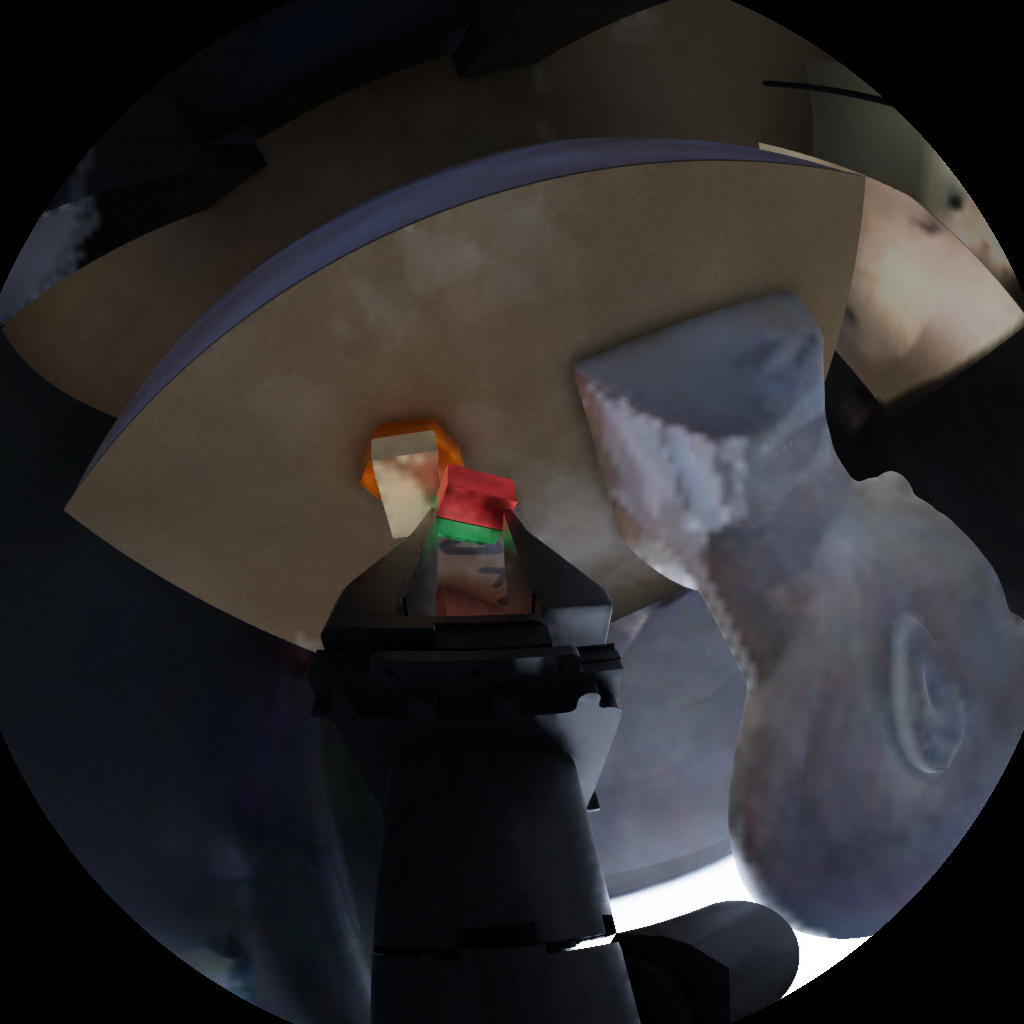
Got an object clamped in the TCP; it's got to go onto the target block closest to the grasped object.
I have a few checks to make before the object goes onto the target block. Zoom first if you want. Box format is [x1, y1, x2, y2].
[340, 340, 630, 630]
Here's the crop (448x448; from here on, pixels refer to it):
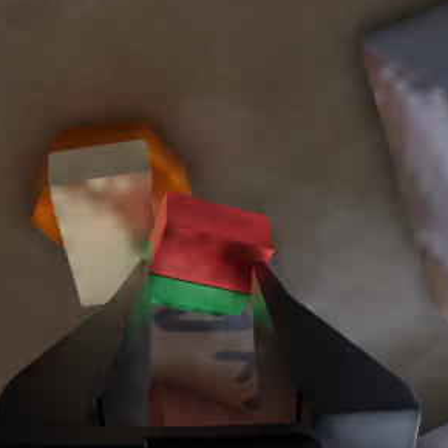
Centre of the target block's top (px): (111, 247)
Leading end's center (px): (203, 238)
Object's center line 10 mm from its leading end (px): (204, 260)
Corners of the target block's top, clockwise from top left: (46, 186), (151, 170), (163, 295), (81, 308)
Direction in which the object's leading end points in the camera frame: [-0.12, -0.67, 0.74]
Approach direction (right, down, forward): [-0.25, -0.76, 0.60]
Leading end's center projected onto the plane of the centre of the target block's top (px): (200, 227)
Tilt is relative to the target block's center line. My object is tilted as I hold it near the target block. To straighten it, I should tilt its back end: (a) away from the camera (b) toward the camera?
a
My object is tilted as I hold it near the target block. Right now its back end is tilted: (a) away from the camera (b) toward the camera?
b
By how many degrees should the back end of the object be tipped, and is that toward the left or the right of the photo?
8°, toward the right.
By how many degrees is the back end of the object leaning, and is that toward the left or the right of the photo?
8°, toward the left.
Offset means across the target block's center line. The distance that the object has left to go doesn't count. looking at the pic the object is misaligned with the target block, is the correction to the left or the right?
to the left
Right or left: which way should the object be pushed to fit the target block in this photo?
It should be pushed to the left.
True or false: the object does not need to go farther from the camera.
False
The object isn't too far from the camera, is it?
No, it isn't.
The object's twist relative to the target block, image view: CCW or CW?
CW
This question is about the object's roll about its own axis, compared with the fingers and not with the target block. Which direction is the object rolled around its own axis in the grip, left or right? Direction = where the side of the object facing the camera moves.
Right
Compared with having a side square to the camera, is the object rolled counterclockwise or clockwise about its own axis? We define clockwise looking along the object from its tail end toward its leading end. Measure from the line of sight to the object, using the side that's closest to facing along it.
Clockwise
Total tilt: 12°
